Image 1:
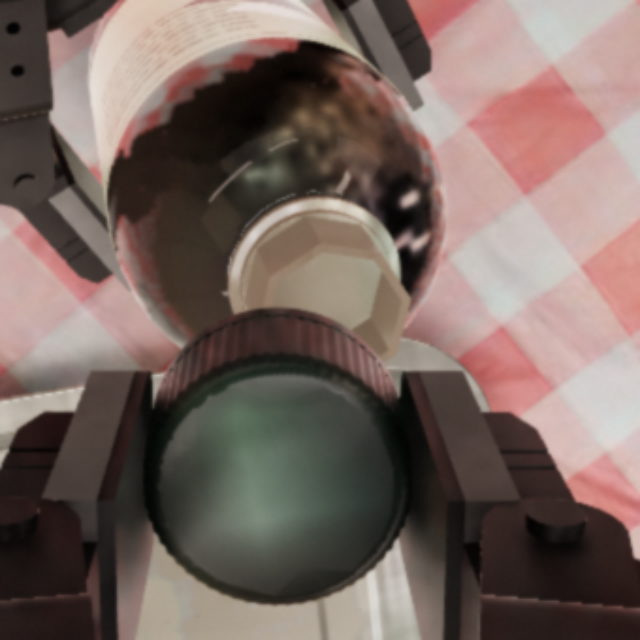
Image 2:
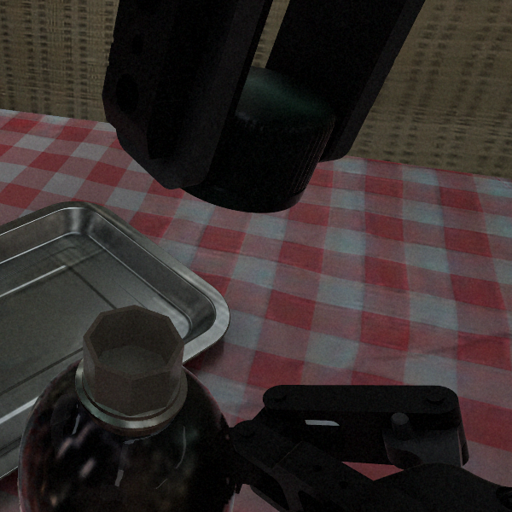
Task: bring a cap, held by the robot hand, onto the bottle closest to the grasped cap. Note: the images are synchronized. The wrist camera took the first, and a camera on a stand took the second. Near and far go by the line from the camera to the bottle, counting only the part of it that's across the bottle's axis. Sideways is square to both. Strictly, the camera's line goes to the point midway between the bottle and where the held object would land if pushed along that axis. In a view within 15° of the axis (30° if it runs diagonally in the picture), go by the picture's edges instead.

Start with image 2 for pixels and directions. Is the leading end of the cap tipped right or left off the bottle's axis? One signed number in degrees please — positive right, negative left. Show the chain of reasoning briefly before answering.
Leading end at (228, 170)
10 mm back along its center line: (244, 126)
If it were straight, that would be at (235, 125)
The difference has a component of 9.2 px right
At about 5.41 px/mm, that's 9.2 / 5.41 = 1.7 mm
Its rear end leans asin(1.7 / 10) = 10° that way, so its leading end points left
Answer: -10
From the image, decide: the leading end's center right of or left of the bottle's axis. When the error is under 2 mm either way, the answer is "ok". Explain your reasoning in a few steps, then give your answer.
Leading end at (228, 170), bottle at (133, 339)
Gap along the axis ≈ 45.5 mm
Pushed straight on, it lands at (203, 330)
Its miss has a component of 68.6 px right
Scale that way ≈ 4.15 px/mm
Offset = 68.6 / 4.15 = 16.5 mm
Answer: right
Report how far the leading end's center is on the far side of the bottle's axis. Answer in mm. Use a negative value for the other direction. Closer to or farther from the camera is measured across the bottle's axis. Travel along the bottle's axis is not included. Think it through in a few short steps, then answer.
Image 2: leading end at (228, 170), bottle at (133, 339)
Image 1: leading end at (276, 425), bottle at (334, 316)
Let g be the gap along the axis, d the offset away from image 2's camera, and s the offset to the right in image 2
s ≈ 16.5 mm
In image 2 it looks 34.6 mm out along the axis: 0.68 g + 0.73 d - 0.06 s = 34.6
In image 1 it looks -12.2 mm across the axis (right is positive): -0.92 d - 0.39 s = -12.2
Solving: g = 45.6 mm, d = 6.3 mm
Answer: 6.3
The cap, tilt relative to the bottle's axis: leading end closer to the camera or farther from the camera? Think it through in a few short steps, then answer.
If it were straight, the cap would be seen about 60° from end-on
It's seen about 63° from end-on
Its rear end leans 63 - 60 = 3° farther from the camera, so its leading end points closer to the camera
Answer: closer
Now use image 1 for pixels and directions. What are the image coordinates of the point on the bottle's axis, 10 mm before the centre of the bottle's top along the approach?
(348, 343)
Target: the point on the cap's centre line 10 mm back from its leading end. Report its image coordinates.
(277, 459)
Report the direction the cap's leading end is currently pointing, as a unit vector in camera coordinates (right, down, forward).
[0.01, -0.22, 0.98]
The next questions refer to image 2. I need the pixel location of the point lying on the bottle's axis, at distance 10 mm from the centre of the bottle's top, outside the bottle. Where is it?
(134, 310)
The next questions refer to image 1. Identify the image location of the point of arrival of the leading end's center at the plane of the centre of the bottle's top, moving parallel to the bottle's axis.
(227, 286)
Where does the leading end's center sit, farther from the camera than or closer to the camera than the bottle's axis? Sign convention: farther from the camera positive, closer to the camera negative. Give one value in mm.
-11.9
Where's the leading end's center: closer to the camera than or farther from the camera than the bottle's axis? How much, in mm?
11.9 mm closer
